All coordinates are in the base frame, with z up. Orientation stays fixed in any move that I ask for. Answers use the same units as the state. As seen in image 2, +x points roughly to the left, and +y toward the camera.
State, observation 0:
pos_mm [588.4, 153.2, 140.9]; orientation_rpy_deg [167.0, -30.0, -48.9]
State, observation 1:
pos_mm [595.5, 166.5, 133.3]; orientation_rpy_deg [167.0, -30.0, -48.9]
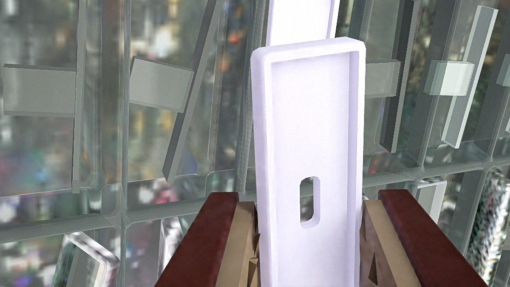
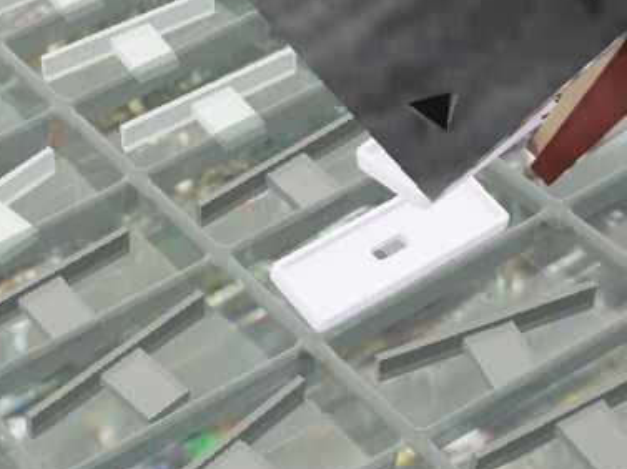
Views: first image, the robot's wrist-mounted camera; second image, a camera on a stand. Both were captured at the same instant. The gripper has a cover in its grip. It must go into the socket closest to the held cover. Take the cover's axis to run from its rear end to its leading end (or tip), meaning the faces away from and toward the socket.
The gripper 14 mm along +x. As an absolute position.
[609.5, 166.5, 133.3]
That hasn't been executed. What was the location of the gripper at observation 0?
[588.4, 153.2, 140.9]
